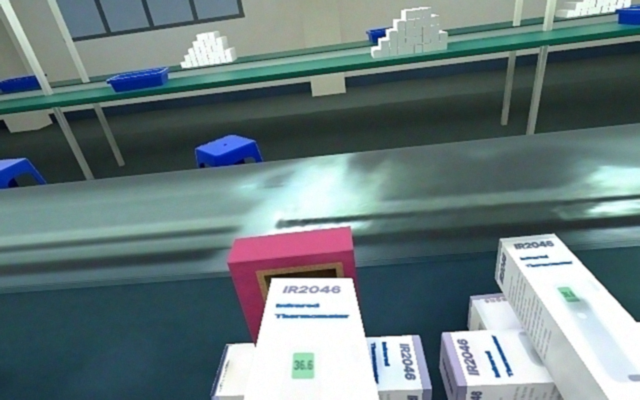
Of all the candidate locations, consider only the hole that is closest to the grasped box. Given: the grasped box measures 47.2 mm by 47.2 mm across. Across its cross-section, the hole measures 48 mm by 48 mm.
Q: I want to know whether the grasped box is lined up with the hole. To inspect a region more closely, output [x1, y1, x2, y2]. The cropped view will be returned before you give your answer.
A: [200, 160, 440, 400]
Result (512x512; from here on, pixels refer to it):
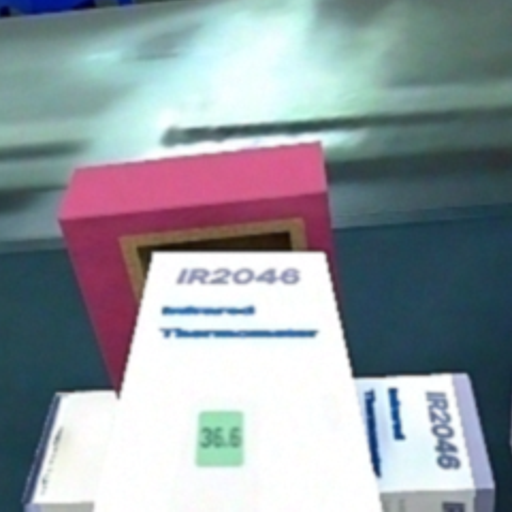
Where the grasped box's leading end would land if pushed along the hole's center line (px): x=240, y=264
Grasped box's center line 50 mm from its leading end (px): x=238, y=452
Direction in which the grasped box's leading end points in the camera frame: [-0.02, -0.26, 0.96]

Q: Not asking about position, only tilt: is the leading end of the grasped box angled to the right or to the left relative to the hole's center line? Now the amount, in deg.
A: Left, 0.7 deg

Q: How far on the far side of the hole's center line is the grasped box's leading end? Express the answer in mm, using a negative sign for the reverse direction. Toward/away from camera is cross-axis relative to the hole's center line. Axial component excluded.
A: -13.9

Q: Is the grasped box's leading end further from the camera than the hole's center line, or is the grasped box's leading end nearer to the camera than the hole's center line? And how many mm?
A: Nearer, 13.9 mm

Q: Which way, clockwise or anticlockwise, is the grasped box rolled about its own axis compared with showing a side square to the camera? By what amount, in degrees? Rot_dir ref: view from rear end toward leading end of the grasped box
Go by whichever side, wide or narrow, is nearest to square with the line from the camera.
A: Clockwise, 0.1 deg
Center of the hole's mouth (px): x=224, y=295
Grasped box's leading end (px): x=238, y=325

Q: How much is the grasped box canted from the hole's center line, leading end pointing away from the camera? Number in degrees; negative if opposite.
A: 14.0

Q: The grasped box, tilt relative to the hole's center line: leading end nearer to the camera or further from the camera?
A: Further
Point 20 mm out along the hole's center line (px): x=221, y=344

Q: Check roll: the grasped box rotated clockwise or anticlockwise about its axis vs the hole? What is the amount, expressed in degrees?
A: Clockwise, 8.5 deg
